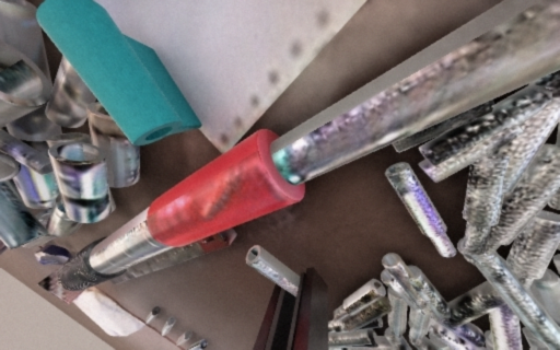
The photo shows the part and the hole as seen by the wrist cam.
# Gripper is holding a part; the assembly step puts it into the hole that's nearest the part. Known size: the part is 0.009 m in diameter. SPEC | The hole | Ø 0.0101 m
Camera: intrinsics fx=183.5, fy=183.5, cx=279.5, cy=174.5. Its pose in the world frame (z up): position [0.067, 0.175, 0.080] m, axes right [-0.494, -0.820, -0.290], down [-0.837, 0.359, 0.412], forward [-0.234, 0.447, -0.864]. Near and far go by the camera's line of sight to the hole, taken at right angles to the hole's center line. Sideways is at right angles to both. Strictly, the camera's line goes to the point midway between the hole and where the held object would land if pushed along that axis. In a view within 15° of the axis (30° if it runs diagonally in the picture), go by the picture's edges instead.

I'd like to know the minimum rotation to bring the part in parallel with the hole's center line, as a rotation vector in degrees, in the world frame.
[0, 17, -2]
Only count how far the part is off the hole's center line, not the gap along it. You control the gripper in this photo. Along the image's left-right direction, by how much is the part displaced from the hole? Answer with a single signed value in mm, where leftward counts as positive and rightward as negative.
-1.9 mm
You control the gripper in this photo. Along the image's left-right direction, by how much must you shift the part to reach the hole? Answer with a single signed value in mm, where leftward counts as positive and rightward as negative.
+1.9 mm
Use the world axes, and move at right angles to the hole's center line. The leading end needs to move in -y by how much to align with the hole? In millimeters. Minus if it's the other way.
-2.9
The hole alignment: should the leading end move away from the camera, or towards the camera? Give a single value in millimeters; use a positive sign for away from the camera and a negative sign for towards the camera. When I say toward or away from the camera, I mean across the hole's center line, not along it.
2.2
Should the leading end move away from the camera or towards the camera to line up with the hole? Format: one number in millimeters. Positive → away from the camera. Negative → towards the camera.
2.2
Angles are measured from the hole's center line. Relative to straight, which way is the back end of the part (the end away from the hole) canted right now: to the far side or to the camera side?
Far side
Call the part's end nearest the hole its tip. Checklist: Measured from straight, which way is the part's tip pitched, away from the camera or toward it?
The tip is pitched 10° toward the camera.
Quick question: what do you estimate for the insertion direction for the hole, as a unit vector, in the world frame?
[1.00, 0.00, 0.00]
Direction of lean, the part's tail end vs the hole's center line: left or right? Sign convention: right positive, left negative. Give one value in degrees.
14
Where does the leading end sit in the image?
(252, 254)
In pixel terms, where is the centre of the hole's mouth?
(159, 133)
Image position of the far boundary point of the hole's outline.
(161, 136)
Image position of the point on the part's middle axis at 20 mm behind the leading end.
(280, 273)
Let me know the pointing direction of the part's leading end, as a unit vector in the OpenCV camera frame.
[-0.59, -0.67, -0.46]
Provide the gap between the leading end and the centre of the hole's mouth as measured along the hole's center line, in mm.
60.0
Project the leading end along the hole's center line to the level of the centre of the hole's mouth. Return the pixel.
(163, 129)
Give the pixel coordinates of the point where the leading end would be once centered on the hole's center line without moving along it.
(248, 255)
